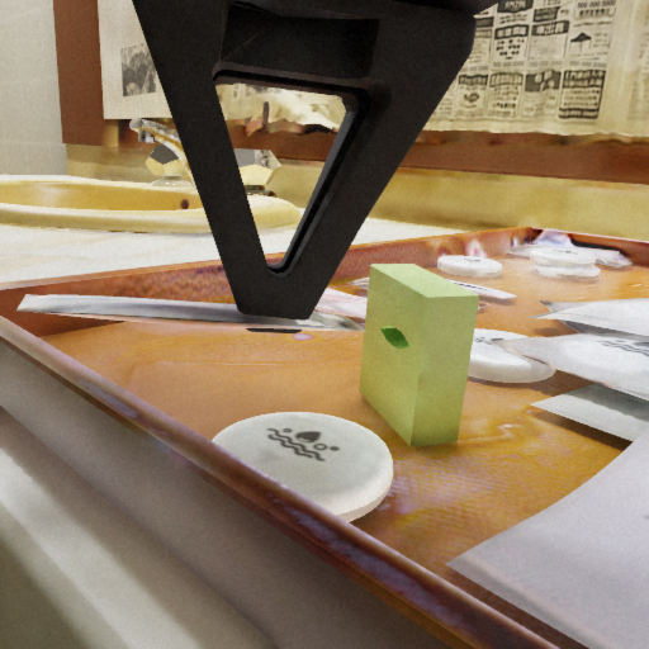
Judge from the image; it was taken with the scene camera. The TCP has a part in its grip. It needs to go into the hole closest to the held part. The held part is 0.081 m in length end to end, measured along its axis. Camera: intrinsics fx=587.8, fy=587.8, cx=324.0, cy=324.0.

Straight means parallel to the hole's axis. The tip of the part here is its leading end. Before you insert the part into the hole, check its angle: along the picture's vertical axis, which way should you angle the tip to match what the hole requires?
Up
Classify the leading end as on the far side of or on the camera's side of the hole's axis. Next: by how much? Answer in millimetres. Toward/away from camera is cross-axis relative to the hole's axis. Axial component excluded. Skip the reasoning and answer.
3 mm to the camera's side
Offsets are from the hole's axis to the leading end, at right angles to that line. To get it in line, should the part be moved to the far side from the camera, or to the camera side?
To the far side from the camera, 3 mm.
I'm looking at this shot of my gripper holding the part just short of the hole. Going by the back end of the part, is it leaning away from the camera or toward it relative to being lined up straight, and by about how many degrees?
Away from the camera, 4°
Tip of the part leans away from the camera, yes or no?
No
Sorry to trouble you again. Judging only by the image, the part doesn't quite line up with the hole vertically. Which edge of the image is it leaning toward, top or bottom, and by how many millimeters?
Top, 4 mm
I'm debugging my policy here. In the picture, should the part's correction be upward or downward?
Downward
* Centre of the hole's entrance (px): (394, 336)
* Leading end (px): (356, 323)
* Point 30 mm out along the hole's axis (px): (289, 343)
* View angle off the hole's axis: 63°
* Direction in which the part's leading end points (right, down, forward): [0.96, 0.06, 0.26]
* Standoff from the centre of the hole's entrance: 12 mm
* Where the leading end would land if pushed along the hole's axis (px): (398, 320)
